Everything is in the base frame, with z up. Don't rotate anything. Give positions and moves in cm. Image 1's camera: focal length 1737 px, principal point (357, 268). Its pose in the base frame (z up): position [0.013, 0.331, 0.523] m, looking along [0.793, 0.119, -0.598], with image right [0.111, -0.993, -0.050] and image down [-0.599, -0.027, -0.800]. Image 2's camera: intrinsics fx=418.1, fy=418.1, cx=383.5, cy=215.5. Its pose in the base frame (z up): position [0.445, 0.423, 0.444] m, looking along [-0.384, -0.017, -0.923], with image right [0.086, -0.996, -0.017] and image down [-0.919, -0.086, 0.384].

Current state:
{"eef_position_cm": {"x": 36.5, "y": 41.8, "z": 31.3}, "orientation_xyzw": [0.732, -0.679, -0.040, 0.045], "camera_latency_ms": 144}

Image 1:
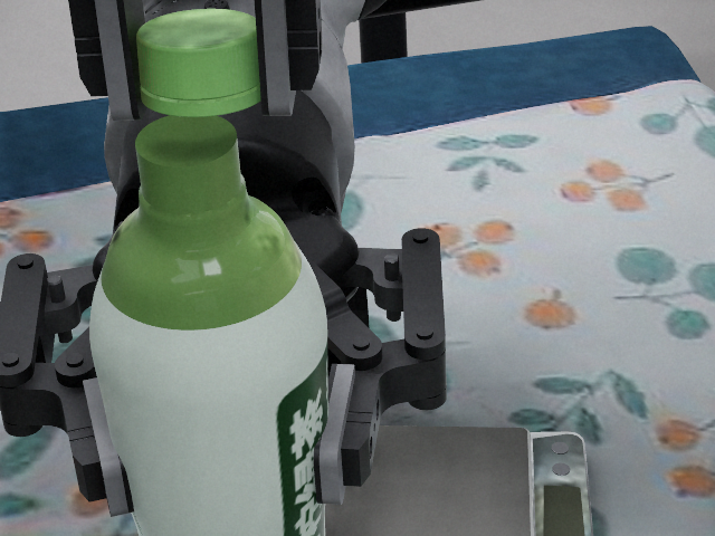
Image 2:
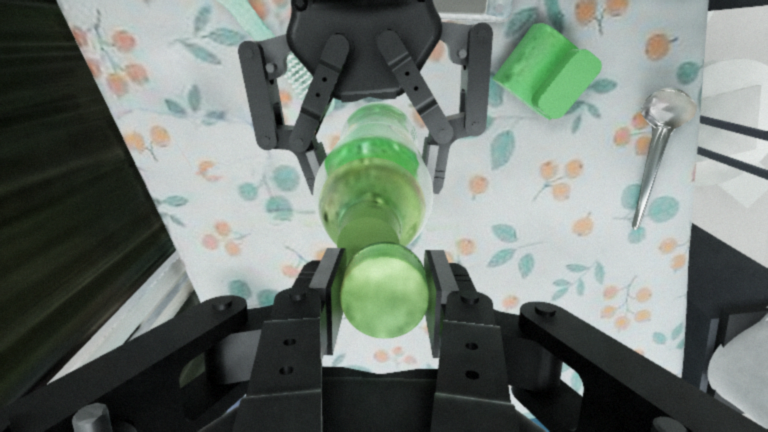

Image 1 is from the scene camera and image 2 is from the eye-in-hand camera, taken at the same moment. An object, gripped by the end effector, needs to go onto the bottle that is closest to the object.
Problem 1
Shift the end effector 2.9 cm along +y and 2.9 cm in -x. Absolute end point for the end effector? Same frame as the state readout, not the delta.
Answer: {"x": 33.6, "y": 44.7, "z": 31.3}
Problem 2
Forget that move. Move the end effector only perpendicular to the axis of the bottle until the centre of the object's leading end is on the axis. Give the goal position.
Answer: {"x": 37.0, "y": 42.5, "z": 31.3}
